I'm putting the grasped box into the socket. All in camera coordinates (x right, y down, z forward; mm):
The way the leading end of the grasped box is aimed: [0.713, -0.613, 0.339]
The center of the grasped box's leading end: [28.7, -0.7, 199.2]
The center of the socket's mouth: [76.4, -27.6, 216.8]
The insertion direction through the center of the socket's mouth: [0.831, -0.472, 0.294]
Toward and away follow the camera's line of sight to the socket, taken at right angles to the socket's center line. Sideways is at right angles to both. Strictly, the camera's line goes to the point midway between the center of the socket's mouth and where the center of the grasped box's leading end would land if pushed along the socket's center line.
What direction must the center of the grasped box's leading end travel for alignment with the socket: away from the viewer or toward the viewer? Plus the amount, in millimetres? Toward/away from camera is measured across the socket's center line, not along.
0.8 mm away

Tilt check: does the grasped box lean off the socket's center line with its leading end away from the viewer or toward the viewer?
away

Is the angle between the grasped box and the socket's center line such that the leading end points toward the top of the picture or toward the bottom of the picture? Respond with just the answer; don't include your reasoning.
up
